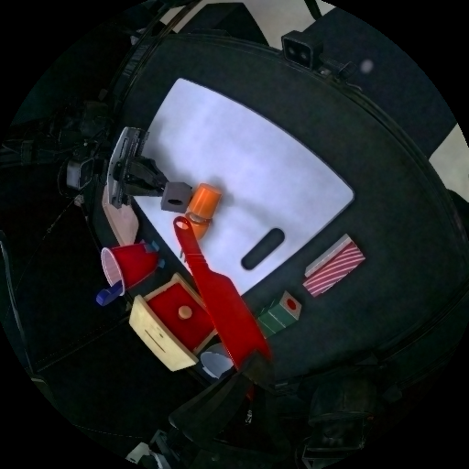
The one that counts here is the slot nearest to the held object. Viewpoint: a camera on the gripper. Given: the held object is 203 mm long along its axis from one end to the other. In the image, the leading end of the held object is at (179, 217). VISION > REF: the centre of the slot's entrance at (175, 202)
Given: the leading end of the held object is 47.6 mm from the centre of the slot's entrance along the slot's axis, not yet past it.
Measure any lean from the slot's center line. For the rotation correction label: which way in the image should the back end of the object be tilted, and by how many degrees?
Left, 5°

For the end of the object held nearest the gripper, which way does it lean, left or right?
right

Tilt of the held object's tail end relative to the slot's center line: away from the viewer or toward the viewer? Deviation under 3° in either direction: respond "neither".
away

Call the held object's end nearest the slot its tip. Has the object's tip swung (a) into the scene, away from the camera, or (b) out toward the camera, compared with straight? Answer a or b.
b

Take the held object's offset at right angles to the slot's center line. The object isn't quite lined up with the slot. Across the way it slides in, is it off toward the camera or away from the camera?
toward

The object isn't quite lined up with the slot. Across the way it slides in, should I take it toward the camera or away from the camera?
away

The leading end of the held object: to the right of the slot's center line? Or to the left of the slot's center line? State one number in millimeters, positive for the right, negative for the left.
-0.6

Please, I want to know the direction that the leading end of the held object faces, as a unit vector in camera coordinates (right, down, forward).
[-0.48, -0.67, 0.57]

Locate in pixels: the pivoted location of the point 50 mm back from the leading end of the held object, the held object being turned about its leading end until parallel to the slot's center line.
(186, 244)

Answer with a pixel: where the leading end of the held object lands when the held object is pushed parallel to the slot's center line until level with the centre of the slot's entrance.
(174, 200)
